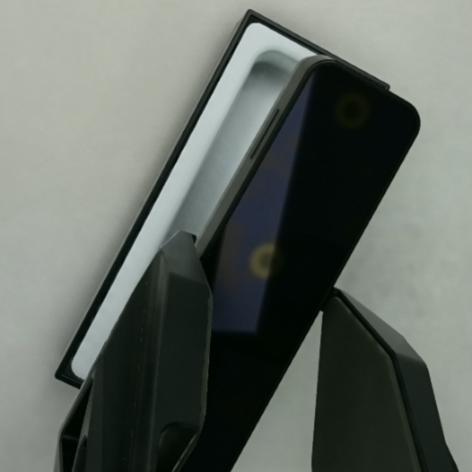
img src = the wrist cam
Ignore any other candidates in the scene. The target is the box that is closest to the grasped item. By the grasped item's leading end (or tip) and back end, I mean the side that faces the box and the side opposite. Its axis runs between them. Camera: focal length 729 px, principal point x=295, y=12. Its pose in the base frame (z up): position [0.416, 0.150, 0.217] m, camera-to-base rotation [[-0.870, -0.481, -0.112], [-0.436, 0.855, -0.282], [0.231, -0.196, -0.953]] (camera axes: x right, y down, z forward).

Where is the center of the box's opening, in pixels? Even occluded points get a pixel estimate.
x=237, y=218

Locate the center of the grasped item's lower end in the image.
x=253, y=248

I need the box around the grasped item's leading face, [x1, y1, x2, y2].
[101, 48, 396, 446]

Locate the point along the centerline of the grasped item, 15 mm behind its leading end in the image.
x=265, y=277

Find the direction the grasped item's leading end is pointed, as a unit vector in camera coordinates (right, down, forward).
[-0.21, -0.06, 0.98]

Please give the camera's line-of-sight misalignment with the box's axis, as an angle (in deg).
10°

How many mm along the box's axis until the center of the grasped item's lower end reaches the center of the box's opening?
Hard to tell from nearly end-on: probably 23 to 44 mm. A side view would settle it.

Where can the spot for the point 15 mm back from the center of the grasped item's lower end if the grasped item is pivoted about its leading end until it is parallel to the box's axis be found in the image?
x=267, y=256

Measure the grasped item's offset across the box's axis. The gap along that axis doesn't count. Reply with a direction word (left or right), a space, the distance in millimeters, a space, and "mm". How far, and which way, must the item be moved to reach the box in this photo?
right 2 mm

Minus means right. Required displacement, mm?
-2 mm

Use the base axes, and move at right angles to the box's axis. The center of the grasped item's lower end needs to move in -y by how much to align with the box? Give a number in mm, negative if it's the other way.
4

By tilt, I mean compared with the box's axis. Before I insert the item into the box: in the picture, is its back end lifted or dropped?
Dropped

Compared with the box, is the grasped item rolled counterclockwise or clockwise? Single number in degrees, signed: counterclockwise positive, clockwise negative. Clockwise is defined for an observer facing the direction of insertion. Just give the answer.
0

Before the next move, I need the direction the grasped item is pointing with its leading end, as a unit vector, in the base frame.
[0.11, -0.24, -0.97]

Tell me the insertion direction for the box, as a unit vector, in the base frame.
[0.00, 0.00, -1.00]

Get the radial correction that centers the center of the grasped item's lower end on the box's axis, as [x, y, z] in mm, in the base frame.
[0.2, -4.1, 0.0]

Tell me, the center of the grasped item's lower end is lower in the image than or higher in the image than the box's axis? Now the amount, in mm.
Lower, 4 mm

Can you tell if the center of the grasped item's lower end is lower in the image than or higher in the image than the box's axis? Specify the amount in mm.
Lower, 4 mm

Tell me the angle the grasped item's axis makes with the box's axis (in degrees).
15°
